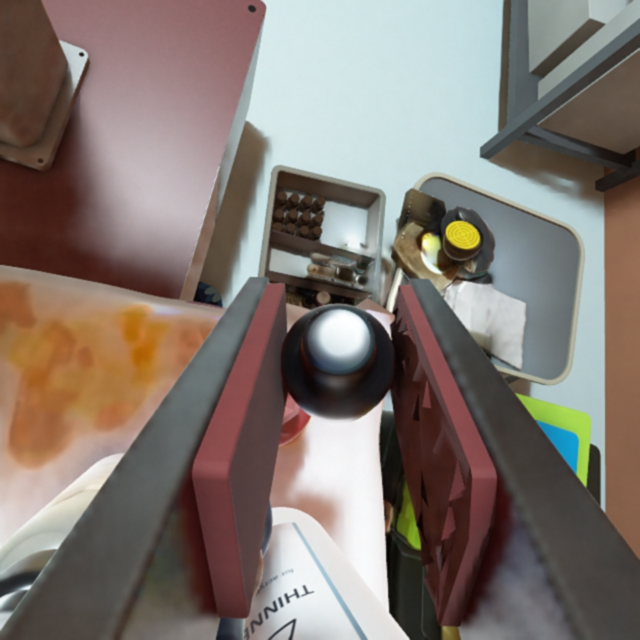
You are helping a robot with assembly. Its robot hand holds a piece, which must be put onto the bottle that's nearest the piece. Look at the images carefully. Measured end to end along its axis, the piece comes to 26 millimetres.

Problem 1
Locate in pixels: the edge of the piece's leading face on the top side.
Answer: x=336, y=324
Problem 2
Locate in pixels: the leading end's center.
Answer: x=336, y=372
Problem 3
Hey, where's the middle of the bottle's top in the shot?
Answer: x=276, y=398
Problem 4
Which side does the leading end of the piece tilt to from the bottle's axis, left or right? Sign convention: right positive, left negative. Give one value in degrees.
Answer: 17
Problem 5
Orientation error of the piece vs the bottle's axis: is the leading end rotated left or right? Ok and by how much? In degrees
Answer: 17 deg right
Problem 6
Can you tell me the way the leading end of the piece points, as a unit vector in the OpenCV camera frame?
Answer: [0.03, 0.27, 0.96]
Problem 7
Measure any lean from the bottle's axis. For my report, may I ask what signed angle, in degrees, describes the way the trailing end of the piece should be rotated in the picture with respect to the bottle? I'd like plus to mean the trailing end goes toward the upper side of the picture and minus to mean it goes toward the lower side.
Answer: -9°
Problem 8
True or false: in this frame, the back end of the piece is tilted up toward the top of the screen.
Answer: True
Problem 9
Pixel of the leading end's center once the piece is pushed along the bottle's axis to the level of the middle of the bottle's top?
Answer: x=295, y=372
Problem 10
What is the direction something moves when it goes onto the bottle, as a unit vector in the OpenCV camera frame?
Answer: [-0.27, 0.12, 0.95]
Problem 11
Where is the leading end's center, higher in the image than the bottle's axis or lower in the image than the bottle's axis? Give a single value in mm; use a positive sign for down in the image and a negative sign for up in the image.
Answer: -7
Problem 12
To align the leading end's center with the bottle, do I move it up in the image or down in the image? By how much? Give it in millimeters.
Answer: 7 mm down
